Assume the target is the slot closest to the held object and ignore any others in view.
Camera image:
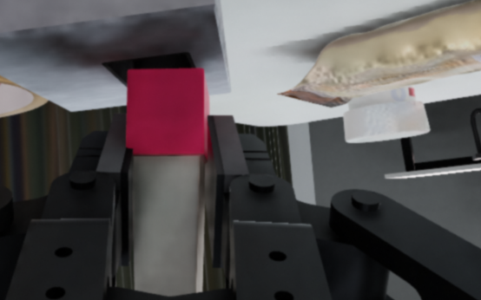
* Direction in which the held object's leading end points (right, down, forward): [0.00, -0.98, 0.20]
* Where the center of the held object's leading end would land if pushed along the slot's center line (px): (170, 63)

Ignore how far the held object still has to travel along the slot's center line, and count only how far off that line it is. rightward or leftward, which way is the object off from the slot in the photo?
rightward

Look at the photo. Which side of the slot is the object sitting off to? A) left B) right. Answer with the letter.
B

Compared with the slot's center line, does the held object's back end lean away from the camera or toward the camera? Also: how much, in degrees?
0 deg

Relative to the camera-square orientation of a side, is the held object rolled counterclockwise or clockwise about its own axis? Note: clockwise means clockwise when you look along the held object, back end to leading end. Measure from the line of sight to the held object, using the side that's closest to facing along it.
Counterclockwise
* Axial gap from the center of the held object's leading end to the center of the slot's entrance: 5.7 mm

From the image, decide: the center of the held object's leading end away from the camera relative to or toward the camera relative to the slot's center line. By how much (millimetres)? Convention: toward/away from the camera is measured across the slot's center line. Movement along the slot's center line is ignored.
13.2 mm toward

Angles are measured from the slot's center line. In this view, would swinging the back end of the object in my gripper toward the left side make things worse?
Yes
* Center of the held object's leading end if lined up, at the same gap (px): (160, 96)

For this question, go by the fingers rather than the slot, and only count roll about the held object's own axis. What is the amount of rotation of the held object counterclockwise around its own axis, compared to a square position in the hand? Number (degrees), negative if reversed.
+5
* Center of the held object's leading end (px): (172, 85)
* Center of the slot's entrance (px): (158, 75)
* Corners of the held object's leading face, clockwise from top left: (126, 68), (203, 67), (209, 97), (148, 98)

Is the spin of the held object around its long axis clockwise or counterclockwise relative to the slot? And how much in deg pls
2 deg clockwise

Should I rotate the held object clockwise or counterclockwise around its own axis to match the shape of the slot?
Counterclockwise
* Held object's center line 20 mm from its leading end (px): (172, 163)
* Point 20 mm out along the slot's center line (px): (165, 147)
